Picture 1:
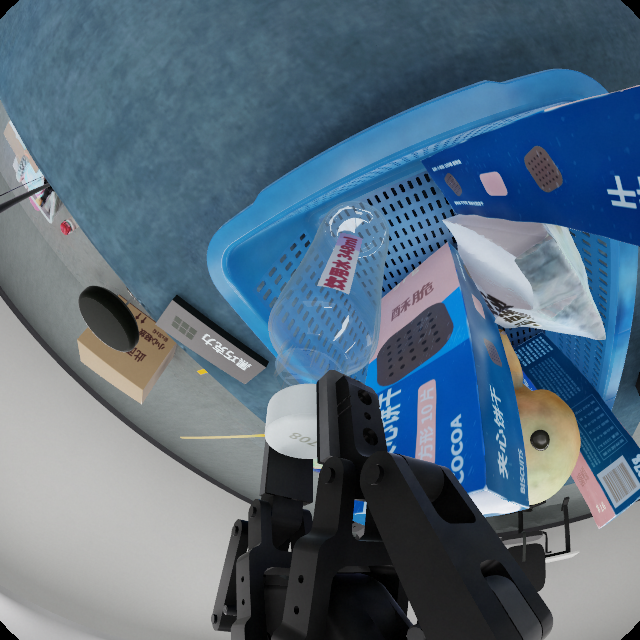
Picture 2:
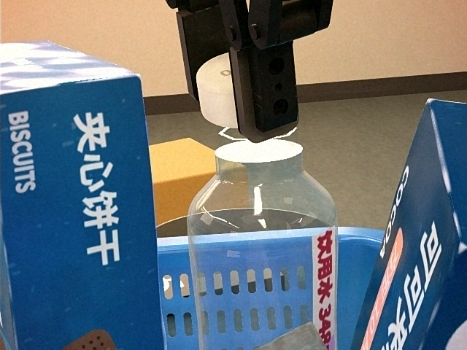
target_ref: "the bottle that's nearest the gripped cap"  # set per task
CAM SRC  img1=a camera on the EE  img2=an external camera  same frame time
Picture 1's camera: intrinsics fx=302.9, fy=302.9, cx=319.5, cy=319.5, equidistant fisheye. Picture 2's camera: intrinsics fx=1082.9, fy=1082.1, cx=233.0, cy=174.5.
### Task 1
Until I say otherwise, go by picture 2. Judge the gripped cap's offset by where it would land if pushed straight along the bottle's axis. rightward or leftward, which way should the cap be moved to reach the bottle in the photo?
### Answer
rightward

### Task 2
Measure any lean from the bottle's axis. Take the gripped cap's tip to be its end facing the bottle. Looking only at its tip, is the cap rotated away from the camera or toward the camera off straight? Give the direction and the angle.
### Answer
Away from the camera, 14°

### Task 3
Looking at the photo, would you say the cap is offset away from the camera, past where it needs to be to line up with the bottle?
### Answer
No

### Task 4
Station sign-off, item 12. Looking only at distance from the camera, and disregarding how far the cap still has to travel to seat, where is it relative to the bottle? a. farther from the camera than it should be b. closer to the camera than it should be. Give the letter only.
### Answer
b

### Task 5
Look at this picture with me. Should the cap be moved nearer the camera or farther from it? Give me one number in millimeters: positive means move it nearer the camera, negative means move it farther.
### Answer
-4 mm

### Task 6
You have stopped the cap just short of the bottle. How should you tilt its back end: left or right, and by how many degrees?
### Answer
Right, 4°
